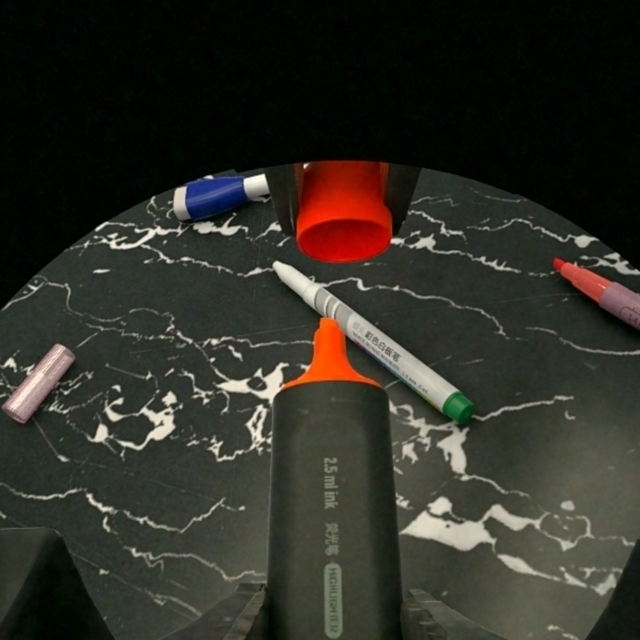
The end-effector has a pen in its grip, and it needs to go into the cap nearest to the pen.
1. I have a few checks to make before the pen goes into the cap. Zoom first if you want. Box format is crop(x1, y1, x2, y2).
crop(230, 170, 500, 440)
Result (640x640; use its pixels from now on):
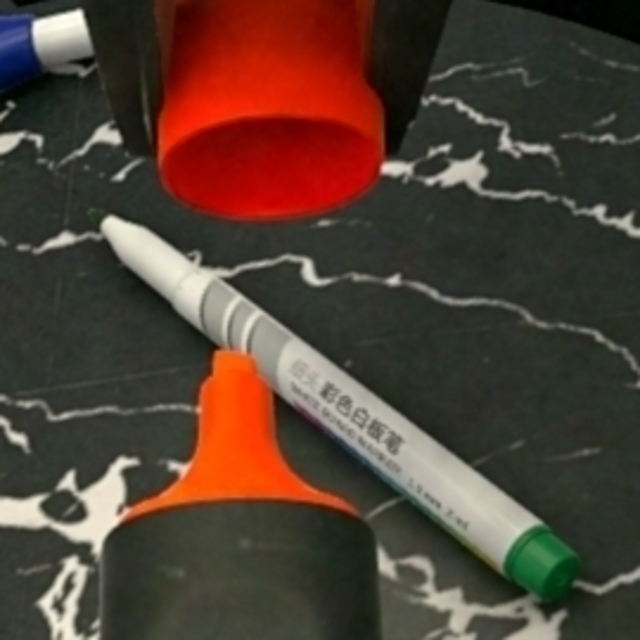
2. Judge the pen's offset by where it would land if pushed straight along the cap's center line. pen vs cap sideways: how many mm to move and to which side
4.4 mm, right
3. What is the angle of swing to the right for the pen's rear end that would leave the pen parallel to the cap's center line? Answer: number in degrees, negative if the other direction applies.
-1
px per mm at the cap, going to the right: 8.4
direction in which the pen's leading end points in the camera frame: [0.00, -0.73, 0.68]
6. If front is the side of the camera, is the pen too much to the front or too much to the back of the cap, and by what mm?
Too much to the back, 2.2 mm.
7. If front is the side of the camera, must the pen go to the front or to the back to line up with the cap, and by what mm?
To the front, 2.2 mm.
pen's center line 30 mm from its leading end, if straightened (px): (234, 574)
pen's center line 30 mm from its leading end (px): (238, 572)
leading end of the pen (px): (234, 350)
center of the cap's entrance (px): (271, 168)
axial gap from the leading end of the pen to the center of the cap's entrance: 2.74 cm
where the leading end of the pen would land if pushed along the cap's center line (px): (235, 182)
